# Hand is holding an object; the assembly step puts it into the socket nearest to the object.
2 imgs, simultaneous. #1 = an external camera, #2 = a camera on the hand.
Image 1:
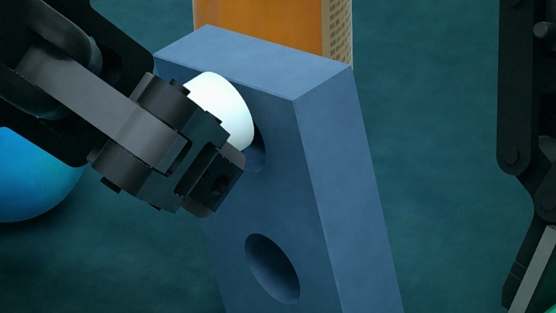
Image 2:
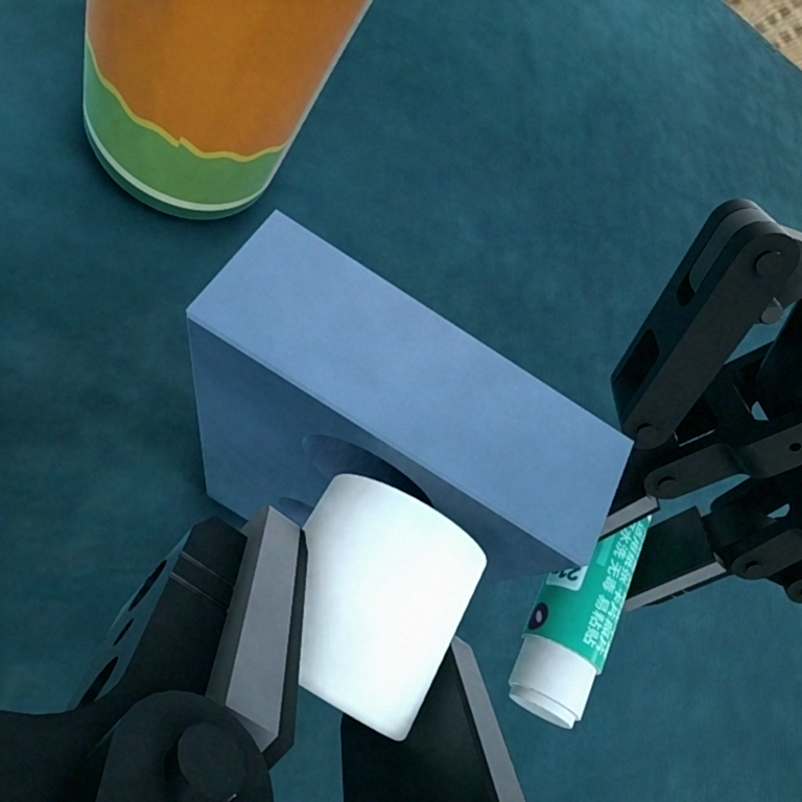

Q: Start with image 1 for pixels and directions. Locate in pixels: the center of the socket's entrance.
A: (236, 134)
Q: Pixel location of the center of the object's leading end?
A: (225, 109)
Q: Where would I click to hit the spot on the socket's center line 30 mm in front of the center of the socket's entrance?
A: (160, 181)
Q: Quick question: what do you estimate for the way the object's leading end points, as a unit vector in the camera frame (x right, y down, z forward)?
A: [0.72, -0.49, 0.49]
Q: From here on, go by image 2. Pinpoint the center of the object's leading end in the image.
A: (407, 522)
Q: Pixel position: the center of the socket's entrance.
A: (367, 480)
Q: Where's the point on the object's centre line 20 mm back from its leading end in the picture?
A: (336, 653)
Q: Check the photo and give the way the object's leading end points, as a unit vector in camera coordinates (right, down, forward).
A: [0.47, -0.78, 0.41]
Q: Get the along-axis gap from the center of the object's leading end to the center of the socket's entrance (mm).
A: 6 mm
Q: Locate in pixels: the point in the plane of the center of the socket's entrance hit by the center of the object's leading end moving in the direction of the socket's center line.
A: (427, 485)
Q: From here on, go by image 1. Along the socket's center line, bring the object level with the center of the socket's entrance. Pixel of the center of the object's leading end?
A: (241, 99)
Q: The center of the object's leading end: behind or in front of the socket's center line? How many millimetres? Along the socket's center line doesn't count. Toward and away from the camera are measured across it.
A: In front, 13 mm
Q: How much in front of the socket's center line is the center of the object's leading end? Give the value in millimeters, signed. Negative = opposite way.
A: 13
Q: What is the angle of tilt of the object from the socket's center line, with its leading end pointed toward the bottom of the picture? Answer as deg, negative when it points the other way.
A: -1
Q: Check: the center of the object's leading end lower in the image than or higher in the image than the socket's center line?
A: Higher
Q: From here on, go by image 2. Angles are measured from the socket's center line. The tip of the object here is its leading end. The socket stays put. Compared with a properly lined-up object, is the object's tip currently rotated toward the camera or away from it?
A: The tip is rotated 2° toward the camera.
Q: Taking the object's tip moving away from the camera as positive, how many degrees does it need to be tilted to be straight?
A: 2°
